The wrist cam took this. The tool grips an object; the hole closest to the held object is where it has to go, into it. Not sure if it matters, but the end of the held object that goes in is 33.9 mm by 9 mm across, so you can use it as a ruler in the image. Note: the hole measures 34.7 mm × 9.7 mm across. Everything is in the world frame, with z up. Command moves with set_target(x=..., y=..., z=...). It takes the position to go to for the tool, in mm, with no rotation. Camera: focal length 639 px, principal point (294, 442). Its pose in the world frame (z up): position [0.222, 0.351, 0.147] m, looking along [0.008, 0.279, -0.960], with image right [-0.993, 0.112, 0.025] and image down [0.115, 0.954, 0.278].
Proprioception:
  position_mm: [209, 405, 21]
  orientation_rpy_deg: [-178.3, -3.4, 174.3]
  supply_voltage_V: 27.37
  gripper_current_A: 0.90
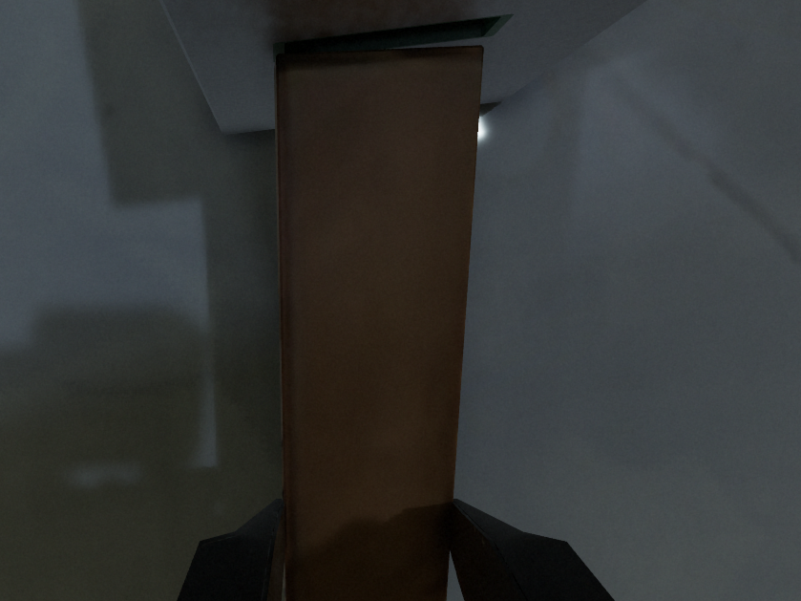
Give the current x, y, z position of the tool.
[209, 405, 21]

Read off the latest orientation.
[-178.3, -3.4, 174.3]

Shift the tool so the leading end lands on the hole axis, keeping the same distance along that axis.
set_target(x=207, y=405, z=21)
